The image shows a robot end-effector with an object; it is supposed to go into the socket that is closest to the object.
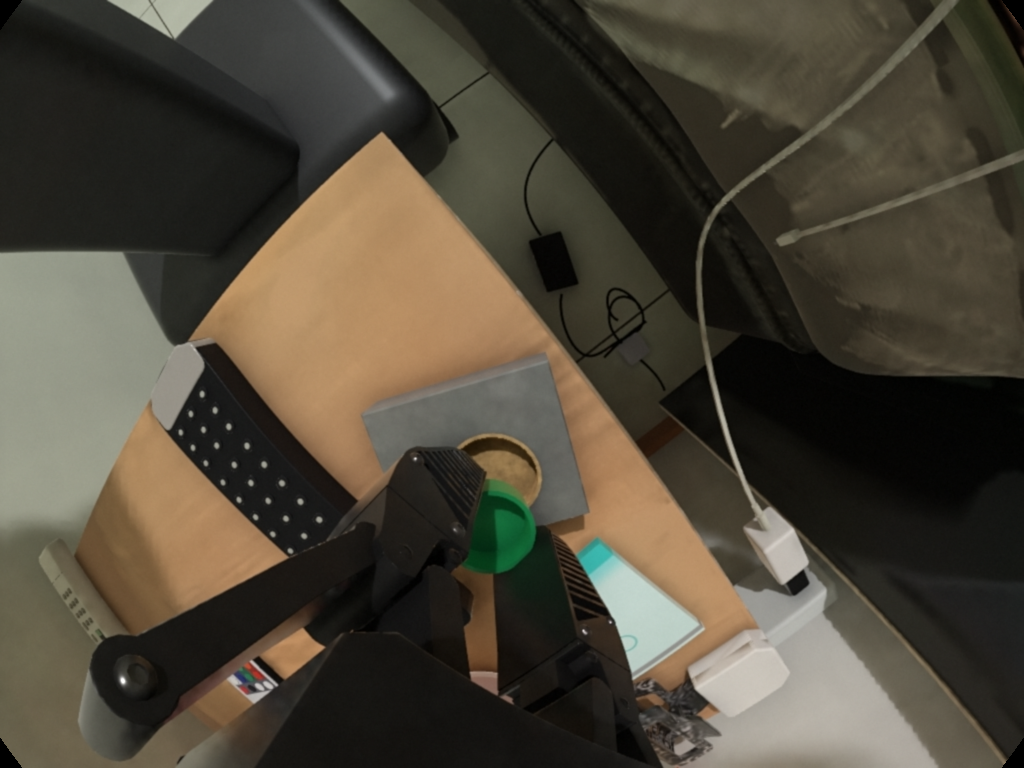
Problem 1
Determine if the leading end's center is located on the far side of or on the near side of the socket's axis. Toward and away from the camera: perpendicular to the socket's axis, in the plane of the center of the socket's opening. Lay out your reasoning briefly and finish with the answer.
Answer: Leading end at (487, 517), socket at (493, 478)
Gap along the axis ≈ 7.5 mm
Pushed straight in, it lands at (488, 507)
Its miss has a component of 29.2 px to the far side
Scale that way ≈ 2.38 px/mm
Offset = 29.2 / 2.38 = 12.3 mm
=> far side
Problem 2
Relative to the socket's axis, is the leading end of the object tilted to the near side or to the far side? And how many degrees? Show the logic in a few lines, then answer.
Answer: Leading end at (487, 517)
10 mm back along its center line: (488, 528)
If it were straight, that would be at (484, 531)
The difference has a component of 4.0 px to the near side
At about 2.46 px/mm, that's 4.0 / 2.46 = 1.6 mm
Its rear end leans asin(1.6 / 10) = 9° that way, so its leading end points to the far side
=> far side, 9°
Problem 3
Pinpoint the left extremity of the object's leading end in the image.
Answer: (445, 512)
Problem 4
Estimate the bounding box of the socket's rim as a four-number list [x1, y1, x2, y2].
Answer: [449, 437, 537, 517]
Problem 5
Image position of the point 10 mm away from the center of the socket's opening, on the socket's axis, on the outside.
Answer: (491, 491)
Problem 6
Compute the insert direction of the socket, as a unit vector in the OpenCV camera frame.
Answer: [0.03, -0.21, 0.98]
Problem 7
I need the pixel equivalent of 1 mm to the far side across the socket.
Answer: 2.5
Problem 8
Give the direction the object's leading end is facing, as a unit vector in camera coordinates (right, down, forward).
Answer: [-0.11, -0.07, 0.99]
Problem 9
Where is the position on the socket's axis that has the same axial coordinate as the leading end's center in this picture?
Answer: (491, 487)
